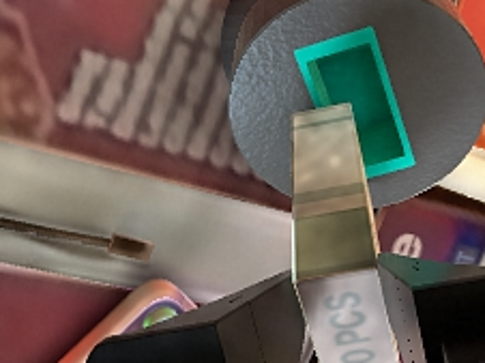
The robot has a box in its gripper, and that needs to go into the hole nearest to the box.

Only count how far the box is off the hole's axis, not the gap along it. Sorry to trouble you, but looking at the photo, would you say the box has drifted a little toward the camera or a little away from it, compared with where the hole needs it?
away
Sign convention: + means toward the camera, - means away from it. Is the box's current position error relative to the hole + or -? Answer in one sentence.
The error is -.
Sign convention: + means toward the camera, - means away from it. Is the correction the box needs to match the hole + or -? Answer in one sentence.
The correction is +.
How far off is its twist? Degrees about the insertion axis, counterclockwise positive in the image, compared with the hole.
-7
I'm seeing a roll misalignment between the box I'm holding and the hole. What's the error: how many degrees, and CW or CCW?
7° CW
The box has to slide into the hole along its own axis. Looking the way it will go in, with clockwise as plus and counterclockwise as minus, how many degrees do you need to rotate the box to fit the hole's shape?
-7°
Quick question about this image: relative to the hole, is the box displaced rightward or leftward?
It's displaced leftward.
